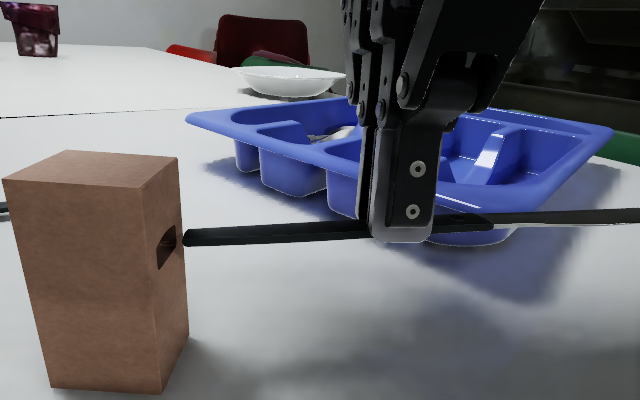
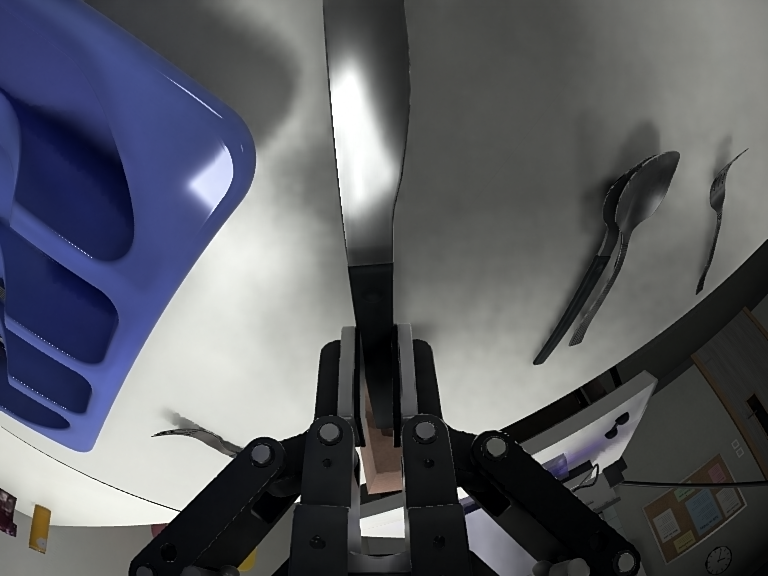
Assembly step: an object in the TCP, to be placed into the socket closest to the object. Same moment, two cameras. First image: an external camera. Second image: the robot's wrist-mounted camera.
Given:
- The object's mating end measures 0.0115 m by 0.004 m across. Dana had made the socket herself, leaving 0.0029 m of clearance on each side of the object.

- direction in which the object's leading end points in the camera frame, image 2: [0.04, 0.73, 0.68]
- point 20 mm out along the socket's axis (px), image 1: (227, 249)
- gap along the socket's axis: 3 mm
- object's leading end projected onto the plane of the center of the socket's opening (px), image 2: (384, 429)
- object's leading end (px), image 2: (385, 426)
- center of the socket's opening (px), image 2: (396, 428)
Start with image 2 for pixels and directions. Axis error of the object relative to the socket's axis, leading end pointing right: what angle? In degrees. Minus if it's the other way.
9
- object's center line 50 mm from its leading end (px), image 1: (326, 229)
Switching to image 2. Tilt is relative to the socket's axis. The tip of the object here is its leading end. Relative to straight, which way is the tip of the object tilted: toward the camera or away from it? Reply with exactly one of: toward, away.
away
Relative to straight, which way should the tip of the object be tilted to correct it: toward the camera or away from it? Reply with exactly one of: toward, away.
toward
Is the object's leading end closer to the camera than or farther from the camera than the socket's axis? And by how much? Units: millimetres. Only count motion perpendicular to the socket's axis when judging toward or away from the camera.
closer, 3 mm
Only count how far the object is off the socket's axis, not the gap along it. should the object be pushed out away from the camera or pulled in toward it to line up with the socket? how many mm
pushed out away from the camera, 3 mm
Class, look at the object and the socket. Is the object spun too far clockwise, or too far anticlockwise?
clockwise
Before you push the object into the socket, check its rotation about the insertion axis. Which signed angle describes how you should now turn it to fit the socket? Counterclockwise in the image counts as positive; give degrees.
+6°
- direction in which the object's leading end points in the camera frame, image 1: [-0.98, 0.04, -0.17]
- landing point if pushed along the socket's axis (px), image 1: (174, 236)
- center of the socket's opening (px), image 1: (166, 245)
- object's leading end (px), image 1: (183, 237)
